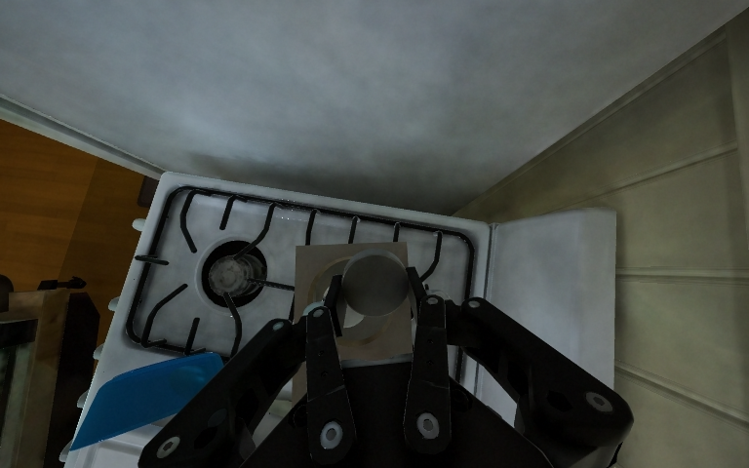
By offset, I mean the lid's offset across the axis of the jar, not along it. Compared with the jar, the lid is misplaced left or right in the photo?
Right
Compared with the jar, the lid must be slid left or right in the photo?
Left
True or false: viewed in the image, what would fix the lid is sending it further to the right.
False
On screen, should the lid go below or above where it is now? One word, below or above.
below
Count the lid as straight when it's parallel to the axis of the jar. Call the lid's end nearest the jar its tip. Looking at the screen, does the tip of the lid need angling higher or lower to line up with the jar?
Lower
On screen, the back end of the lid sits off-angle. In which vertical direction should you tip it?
Up
